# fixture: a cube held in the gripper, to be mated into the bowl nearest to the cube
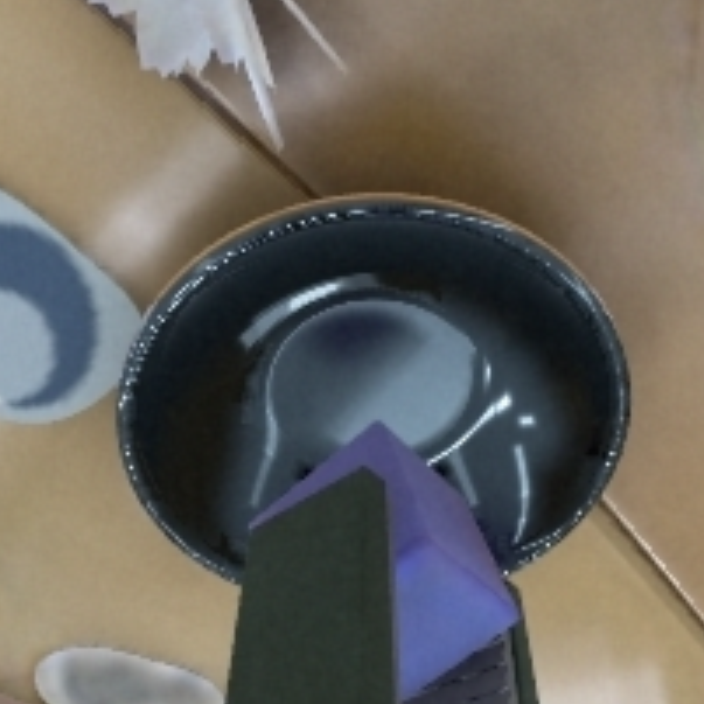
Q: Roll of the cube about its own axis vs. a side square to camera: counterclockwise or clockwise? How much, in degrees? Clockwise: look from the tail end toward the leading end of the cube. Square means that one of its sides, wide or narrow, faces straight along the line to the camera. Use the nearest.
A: Counterclockwise, 26 deg
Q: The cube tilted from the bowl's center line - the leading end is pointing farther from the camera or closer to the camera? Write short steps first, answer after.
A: If it were straight, the cube would be seen about 46° from end-on
It's seen about 44° from end-on
Its tail end leans 46 - 44 = 2° closer to the camera, so its leading end points farther from the camera
So: Farther
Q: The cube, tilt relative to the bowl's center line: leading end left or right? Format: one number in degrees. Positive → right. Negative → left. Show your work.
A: Leading end at (360, 511)
20 mm back along its center line: (387, 594)
If it were straight, that would be at (367, 601)
The difference has a component of 21.2 px right
At about 6.27 px/mm, that's 21.2 / 6.27 = 3.4 mm
Its tail end leans asin(3.4 / 20) = 10° that way, so its leading end points left
So: -10
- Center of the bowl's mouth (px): (379, 452)
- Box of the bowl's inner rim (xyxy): [132, 222, 616, 605]
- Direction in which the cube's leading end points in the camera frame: [-0.22, -0.67, 0.71]
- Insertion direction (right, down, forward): [-0.06, -0.73, 0.68]
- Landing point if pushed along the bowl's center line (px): (356, 459)
